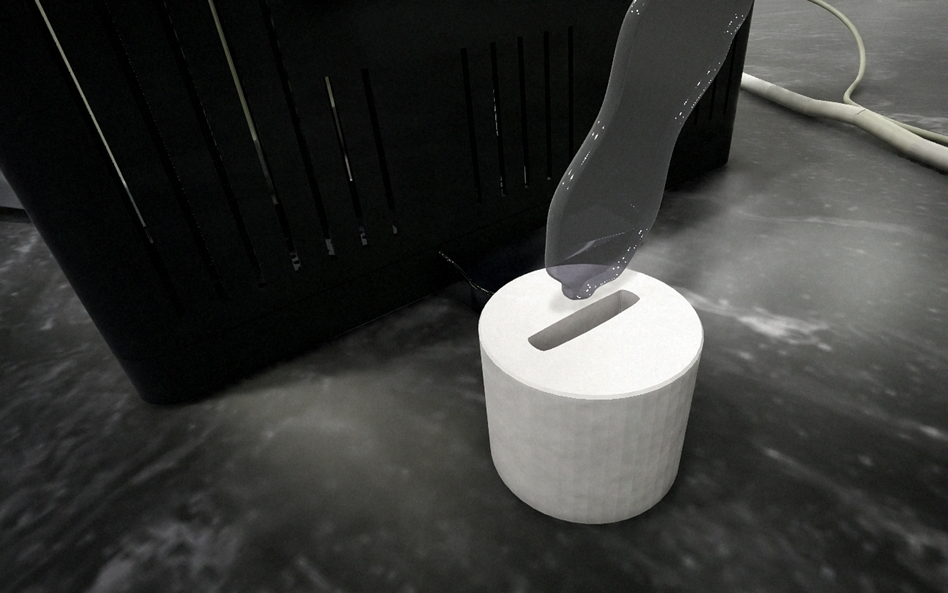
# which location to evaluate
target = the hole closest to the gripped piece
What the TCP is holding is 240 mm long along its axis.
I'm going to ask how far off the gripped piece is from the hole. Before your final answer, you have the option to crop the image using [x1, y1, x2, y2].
[300, 0, 790, 490]
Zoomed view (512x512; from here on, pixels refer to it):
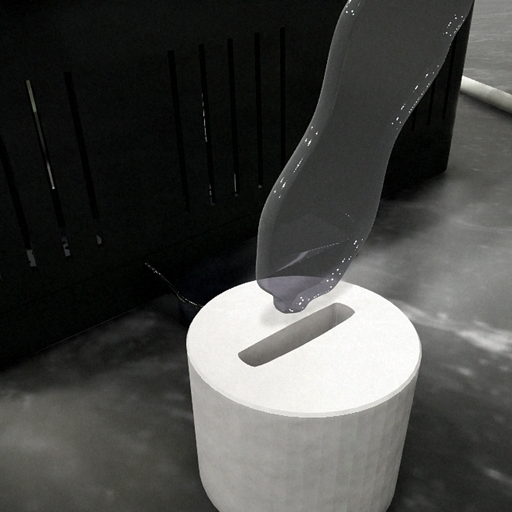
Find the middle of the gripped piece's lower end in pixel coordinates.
(286, 311)
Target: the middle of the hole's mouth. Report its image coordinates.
(299, 333)
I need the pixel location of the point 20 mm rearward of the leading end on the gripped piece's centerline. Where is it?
(329, 211)
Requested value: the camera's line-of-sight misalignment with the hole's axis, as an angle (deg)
54
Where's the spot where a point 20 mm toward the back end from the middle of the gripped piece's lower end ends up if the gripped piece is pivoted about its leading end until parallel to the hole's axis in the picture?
(288, 212)
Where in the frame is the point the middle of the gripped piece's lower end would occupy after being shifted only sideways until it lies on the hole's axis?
(299, 323)
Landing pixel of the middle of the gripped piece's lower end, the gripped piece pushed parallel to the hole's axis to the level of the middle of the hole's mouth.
(286, 321)
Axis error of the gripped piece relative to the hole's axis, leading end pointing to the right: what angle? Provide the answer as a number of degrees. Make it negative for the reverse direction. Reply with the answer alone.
-20
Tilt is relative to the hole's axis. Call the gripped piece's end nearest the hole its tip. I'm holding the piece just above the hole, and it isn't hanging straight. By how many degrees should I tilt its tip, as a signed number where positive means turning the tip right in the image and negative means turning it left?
20°
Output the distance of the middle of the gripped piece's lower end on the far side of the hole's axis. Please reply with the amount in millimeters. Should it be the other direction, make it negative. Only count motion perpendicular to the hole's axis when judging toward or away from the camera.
3.6
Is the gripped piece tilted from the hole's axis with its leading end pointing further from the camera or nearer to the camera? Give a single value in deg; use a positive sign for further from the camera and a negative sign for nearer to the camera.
-13
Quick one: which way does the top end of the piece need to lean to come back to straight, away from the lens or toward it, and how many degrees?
Toward the lens, 13°
